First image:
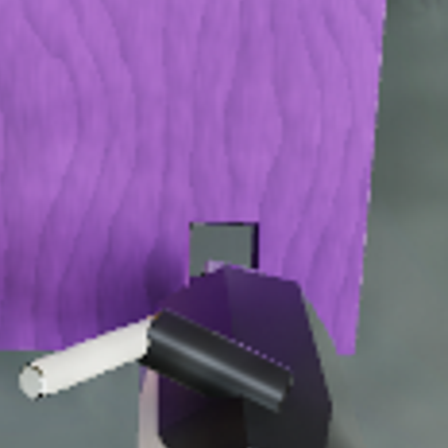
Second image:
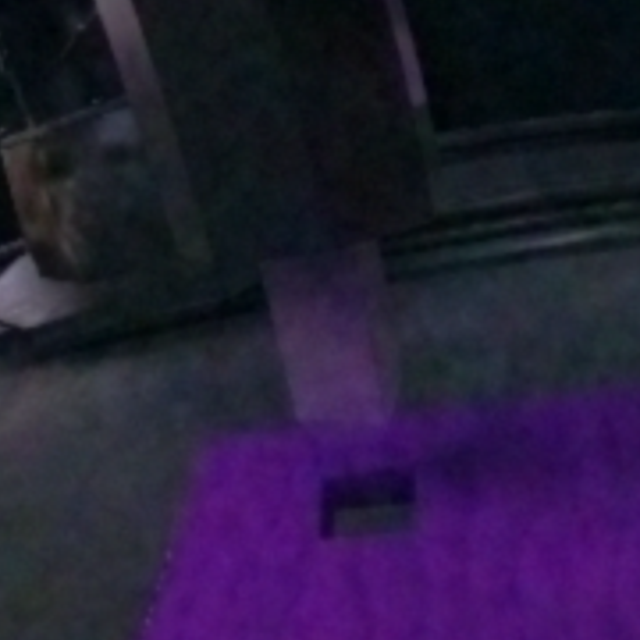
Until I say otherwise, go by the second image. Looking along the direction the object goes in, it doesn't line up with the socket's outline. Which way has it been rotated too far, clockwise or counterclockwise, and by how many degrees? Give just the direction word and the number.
clockwise 12.2
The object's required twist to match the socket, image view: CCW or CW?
CCW
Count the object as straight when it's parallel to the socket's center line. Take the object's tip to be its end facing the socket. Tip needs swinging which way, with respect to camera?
Away from the camera.
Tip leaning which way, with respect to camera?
Toward the camera.
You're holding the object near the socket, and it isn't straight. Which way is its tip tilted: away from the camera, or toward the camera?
toward
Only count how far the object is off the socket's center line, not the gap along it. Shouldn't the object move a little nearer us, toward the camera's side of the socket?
Yes
